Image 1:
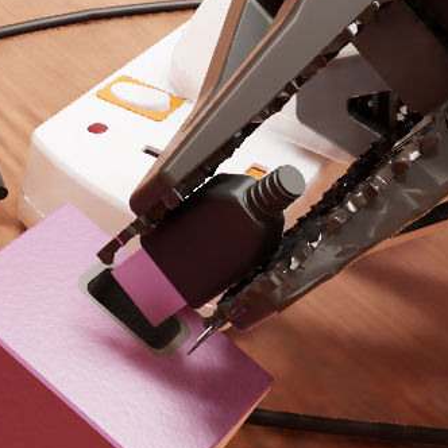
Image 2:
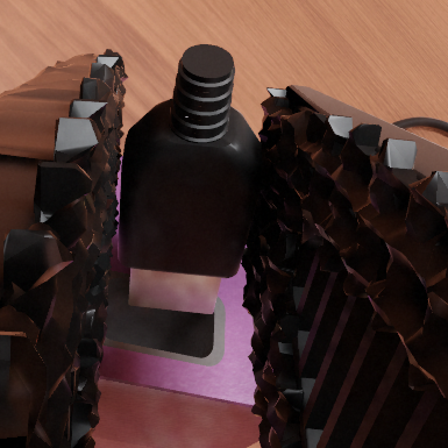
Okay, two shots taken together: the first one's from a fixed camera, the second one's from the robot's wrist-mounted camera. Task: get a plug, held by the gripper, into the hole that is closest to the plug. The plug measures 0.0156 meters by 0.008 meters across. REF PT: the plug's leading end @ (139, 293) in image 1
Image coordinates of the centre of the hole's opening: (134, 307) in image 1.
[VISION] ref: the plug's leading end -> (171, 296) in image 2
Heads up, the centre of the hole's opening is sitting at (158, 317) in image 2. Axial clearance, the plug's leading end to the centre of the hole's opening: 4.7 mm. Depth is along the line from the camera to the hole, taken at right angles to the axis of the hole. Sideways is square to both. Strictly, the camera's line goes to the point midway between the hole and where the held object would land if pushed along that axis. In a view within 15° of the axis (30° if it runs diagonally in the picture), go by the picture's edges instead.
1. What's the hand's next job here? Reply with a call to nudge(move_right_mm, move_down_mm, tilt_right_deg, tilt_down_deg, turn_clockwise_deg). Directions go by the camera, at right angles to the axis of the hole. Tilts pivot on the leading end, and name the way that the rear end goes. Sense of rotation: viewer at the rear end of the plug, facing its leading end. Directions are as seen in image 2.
nudge(-0.5, 1.5, 13, 8, -1)

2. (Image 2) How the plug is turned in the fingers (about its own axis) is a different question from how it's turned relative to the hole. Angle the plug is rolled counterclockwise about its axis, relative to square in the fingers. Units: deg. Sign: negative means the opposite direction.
-2
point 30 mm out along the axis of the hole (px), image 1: (212, 191)
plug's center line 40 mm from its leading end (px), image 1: (279, 189)
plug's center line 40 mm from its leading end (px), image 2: (203, 86)
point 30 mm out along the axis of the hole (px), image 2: (239, 221)
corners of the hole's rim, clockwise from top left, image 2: (105, 275), (215, 298), (213, 360), (97, 337)
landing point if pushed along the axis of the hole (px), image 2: (161, 308)
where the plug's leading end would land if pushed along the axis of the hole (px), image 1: (128, 310)

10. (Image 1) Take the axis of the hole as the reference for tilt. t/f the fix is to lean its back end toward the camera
false

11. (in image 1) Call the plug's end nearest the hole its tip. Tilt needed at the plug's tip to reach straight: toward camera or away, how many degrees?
Toward, 9°
